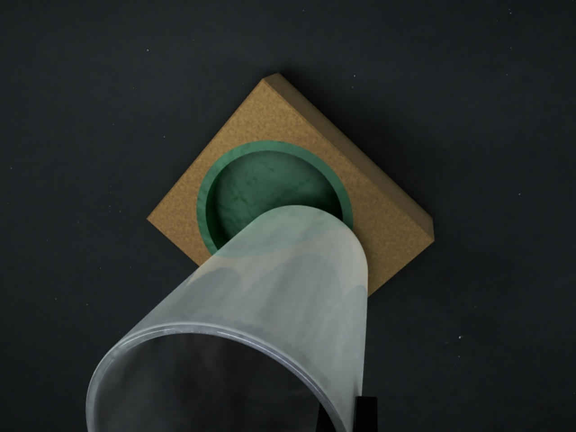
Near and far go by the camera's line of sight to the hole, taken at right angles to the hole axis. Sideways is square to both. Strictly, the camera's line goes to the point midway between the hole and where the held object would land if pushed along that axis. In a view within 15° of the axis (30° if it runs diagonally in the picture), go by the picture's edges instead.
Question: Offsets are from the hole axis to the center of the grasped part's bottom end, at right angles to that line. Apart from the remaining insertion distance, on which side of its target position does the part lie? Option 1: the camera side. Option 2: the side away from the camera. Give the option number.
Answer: 2
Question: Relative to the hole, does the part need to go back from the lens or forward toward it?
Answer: Forward toward the lens, 14.7 mm.
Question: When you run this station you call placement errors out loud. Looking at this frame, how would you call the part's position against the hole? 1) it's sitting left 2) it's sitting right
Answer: 2
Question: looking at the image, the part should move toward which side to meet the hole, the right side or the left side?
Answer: the left side
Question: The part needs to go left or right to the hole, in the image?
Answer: Left
